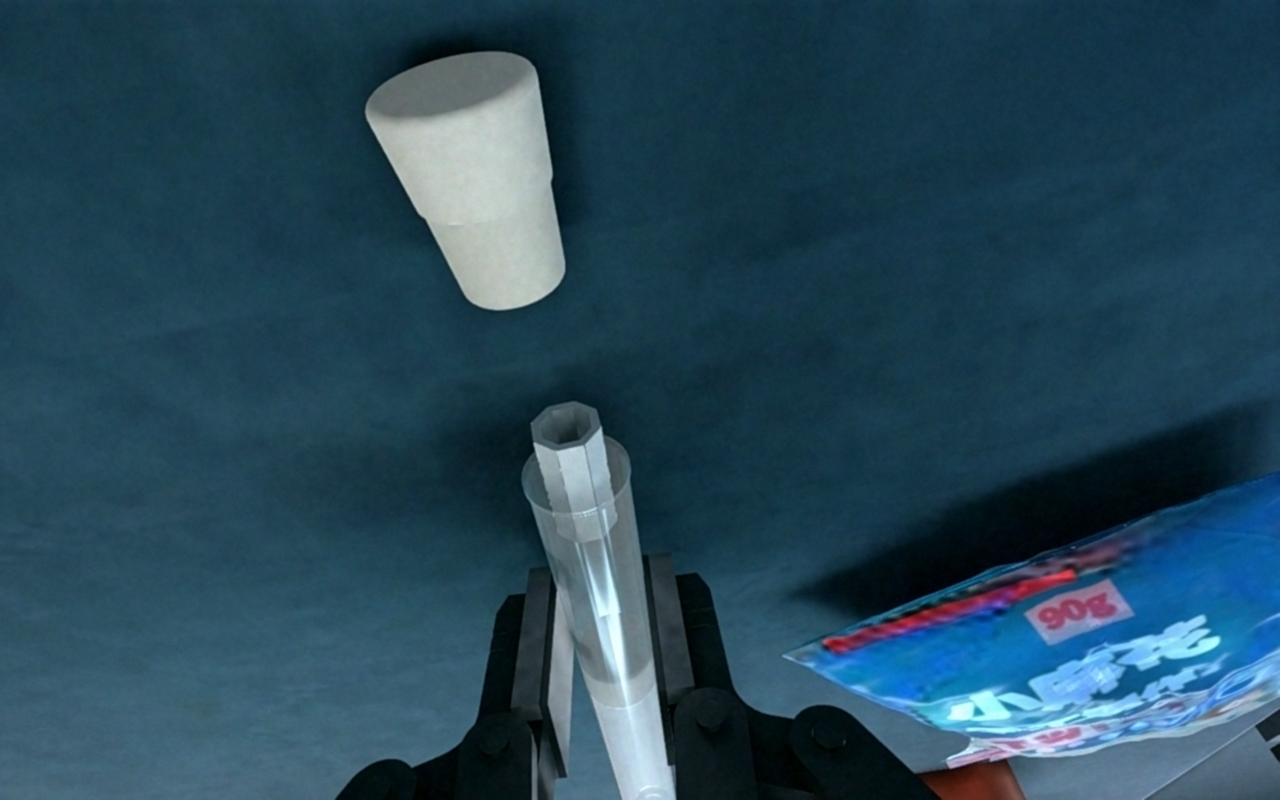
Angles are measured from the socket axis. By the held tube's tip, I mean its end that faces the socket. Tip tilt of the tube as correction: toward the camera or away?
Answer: As correction, the tip should be tilted 4° toward the camera.

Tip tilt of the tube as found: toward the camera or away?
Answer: As found, the tip is tilted 4° away from the camera.

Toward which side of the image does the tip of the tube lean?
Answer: Right

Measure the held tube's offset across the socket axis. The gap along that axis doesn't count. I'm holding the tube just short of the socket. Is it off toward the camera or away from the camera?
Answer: It's off toward the camera.

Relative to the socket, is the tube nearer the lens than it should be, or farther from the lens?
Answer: Nearer

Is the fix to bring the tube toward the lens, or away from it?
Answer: Away from the lens, 3 mm.
